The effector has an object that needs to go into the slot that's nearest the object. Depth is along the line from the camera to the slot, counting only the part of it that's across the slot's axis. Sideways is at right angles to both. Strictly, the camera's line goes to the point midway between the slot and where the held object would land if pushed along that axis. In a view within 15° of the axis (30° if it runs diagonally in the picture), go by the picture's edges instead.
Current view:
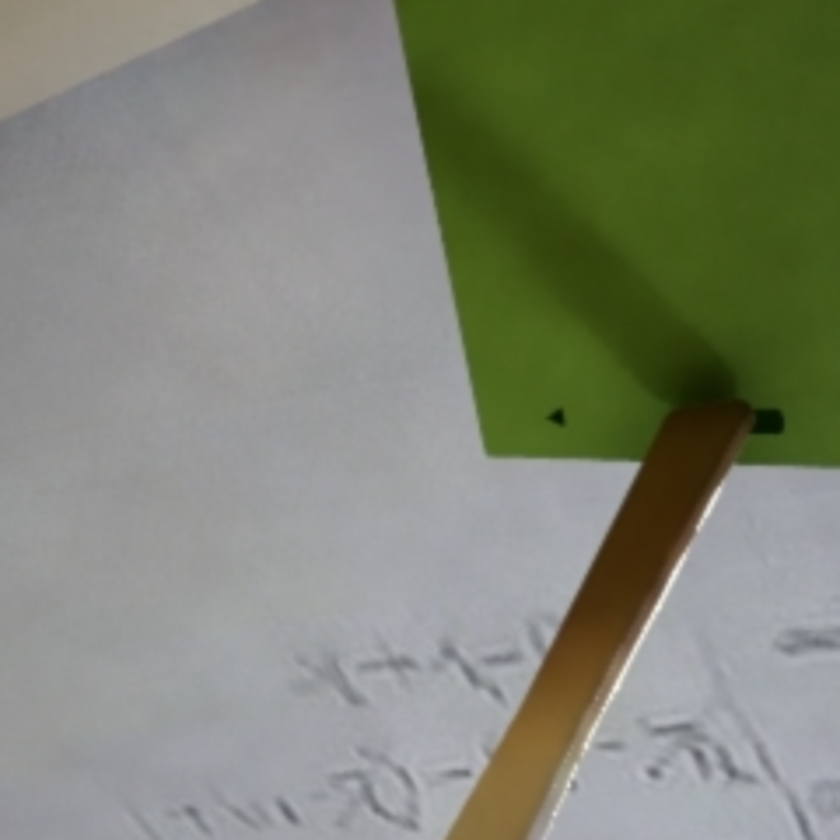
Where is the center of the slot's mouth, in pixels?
(735, 420)
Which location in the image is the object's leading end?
(713, 410)
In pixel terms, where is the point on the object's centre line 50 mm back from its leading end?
(587, 656)
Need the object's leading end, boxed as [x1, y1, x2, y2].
[670, 394, 757, 426]
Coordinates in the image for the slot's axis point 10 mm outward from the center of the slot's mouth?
(716, 457)
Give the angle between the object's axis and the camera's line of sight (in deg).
31 deg
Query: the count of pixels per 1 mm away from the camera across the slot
6.9
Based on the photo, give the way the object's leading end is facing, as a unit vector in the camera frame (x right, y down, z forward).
[0.33, -0.49, 0.80]
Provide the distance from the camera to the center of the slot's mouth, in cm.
15.3 cm
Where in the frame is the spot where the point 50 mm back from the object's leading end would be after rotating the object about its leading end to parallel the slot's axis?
(582, 644)
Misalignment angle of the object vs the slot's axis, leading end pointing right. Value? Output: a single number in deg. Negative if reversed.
-1
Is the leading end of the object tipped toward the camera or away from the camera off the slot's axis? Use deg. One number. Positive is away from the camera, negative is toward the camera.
-1
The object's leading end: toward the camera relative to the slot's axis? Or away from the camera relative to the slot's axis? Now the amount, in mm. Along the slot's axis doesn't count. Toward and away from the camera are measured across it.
toward, 1 mm
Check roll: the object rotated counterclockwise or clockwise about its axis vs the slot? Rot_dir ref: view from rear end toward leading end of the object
counterclockwise
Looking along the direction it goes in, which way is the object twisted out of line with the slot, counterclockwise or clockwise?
It's twisted 10° counterclockwise out of line.
